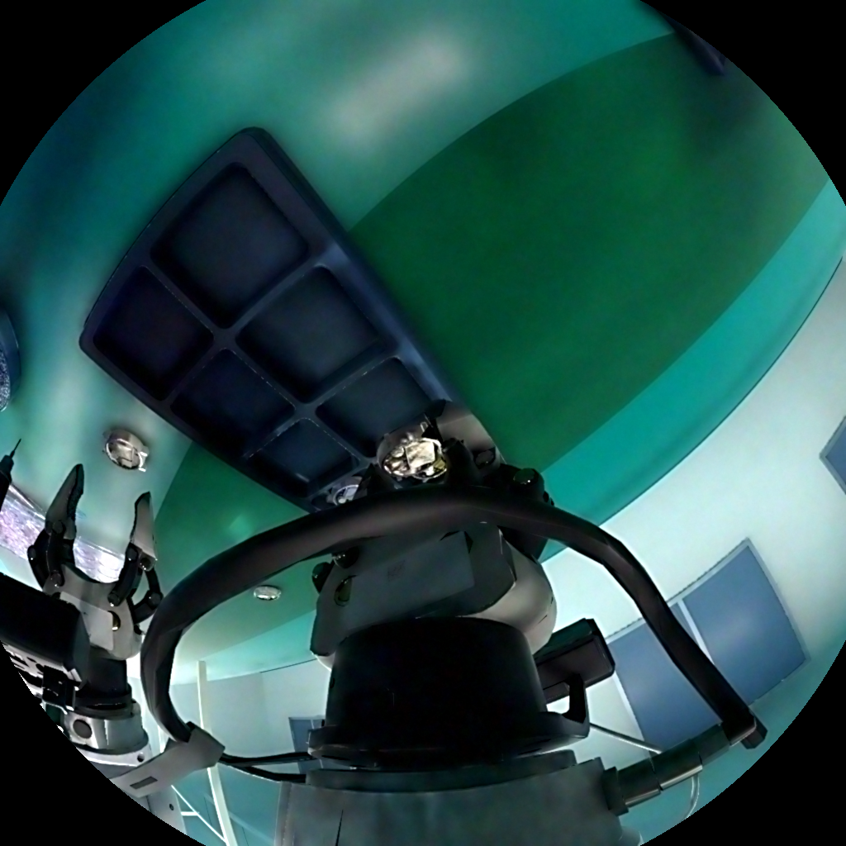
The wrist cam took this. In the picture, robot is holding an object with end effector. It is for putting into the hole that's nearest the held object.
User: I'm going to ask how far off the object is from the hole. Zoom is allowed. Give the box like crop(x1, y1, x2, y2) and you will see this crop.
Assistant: crop(220, 250, 500, 530)
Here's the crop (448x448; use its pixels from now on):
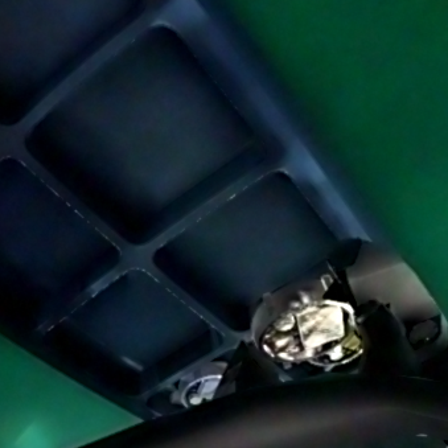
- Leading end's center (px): (300, 311)
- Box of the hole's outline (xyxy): [146, 165, 357, 335]
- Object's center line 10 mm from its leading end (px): (308, 334)
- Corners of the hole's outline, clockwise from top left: (146, 257), (281, 165), (357, 264), (239, 335)
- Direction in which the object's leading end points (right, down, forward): [-0.31, -0.74, 0.60]
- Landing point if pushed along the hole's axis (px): (282, 251)
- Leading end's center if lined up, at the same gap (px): (272, 321)
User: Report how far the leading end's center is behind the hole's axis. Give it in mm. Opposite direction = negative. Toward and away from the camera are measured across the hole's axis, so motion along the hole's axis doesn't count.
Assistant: -1.0
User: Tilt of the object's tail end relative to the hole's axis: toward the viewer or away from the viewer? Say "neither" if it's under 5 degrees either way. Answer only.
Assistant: Away
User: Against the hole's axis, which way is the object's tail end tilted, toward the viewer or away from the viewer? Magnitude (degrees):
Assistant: Away, 8 degrees
